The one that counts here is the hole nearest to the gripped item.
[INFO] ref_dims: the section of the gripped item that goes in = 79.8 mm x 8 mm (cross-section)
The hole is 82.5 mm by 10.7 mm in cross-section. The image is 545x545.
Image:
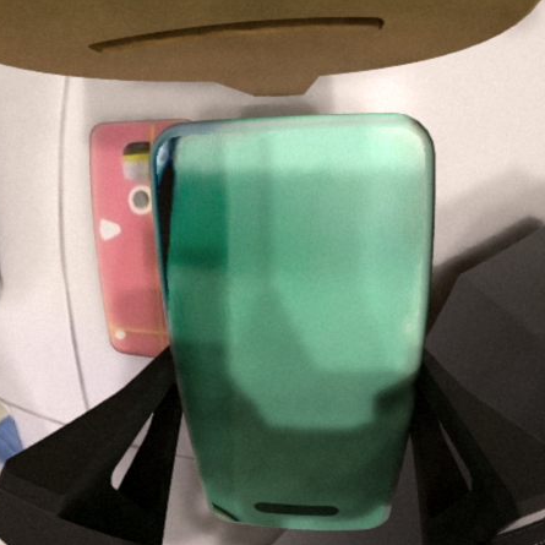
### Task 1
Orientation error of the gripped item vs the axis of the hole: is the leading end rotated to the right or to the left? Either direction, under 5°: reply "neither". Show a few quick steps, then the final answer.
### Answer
Leading end at [285, 115]
50 mm back along its center line: [291, 294]
If it were straight, that would be at [289, 295]
The difference has a component of 2.0 px to the right
At about 3.5 px/mm, that's 2.0 / 3.5 = 0.6 mm
Its rear end leans asin(0.6 / 50) = 1° that way, so its leading end points to the left
Final answer: neither
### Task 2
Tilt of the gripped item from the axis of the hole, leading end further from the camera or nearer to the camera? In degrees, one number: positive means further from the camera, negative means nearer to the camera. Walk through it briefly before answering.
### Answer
If it were straight, the gripped item would be seen about 85° from end-on
It's seen about 86° from end-on
Its rear end leans 86 - 85 = 1° further from the camera, so its leading end points nearer to the camera
Final answer: -1
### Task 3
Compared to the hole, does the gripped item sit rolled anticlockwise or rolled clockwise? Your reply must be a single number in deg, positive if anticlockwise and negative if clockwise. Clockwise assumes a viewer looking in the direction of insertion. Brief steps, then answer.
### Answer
Across its leading end, its midline runs from [167, 123] to [412, 112]
Matched to the hole, that would run from [165, 123] to [411, 112]
So it's rolled about 1° anticlockwise
Final answer: +1
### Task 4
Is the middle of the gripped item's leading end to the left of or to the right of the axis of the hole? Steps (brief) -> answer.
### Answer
Leading end at [285, 115], hole at [224, 30]
Gap along the axis ≈ 22.9 mm
Pushed straight in, it lands at [283, 33]
Its miss has a component of 58.5 px to the right
Scale that way ≈ 3.75 px/mm
Offset = 58.5 / 3.75 = 15.6 mm
Final answer: right
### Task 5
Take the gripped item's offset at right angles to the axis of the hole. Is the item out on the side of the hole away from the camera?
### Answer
Yes
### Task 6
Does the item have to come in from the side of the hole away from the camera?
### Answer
Yes
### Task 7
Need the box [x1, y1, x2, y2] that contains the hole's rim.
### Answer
[88, 16, 382, 53]
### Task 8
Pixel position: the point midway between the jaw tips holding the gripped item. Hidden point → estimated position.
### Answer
[295, 355]
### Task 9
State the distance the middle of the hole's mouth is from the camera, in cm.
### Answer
9.9 cm
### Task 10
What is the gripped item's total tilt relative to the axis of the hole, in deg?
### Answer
1°
